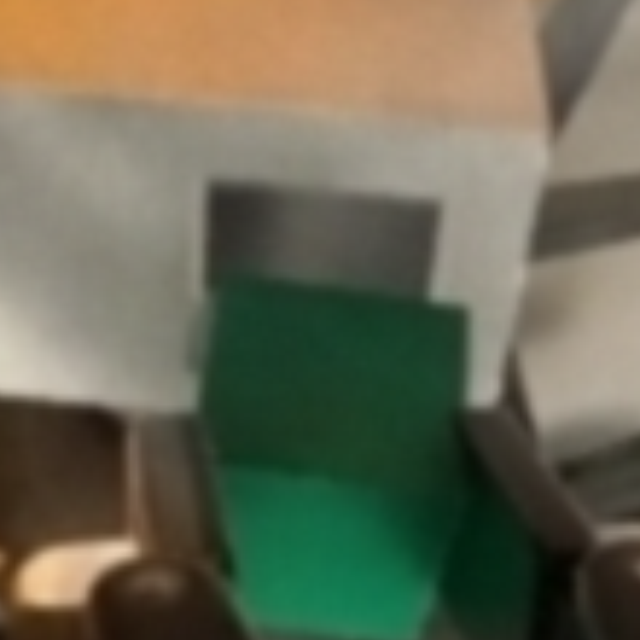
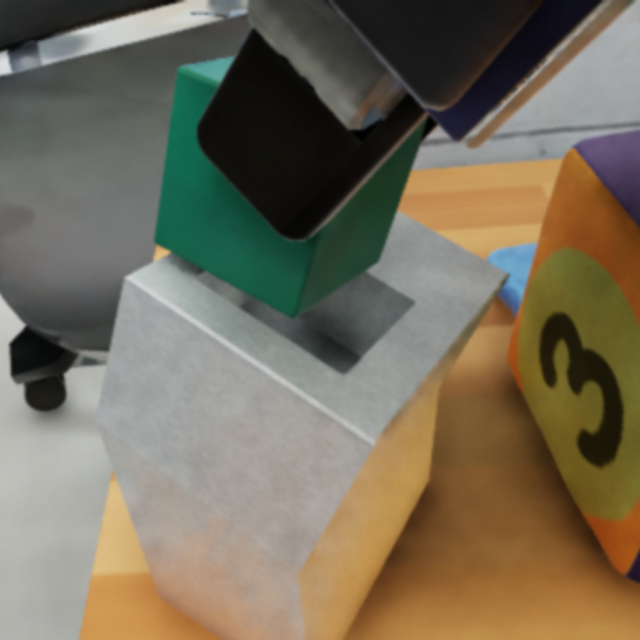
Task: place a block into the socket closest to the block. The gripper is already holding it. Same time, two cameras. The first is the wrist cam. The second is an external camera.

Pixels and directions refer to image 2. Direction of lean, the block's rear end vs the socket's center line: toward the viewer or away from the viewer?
away
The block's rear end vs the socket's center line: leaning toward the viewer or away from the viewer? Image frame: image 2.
away
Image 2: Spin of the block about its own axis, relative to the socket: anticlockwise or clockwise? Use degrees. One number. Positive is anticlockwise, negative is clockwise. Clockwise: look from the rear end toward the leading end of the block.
-3.0
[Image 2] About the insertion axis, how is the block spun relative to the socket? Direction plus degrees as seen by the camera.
CW 3.0°
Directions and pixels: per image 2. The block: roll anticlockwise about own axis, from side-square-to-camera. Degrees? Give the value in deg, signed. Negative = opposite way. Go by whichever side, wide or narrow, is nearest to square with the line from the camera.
-28.2
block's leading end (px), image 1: [330, 369]
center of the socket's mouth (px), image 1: [316, 292]
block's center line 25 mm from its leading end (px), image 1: [313, 531]
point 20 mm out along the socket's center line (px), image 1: [307, 402]
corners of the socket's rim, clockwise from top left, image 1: [194, 176], [460, 201], [426, 397], [186, 373]
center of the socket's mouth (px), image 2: [311, 290]
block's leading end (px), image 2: [270, 253]
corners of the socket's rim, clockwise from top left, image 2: [193, 277], [285, 223], [416, 302], [343, 376]
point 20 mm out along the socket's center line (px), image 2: [352, 193]
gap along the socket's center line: 3.8 mm
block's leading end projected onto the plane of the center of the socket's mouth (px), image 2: [264, 270]
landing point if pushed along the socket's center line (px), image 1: [331, 349]
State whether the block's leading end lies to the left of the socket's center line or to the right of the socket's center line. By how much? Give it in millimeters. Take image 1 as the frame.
right, 2.3 mm
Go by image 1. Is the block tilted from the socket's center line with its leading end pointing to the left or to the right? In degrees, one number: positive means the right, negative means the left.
0.9
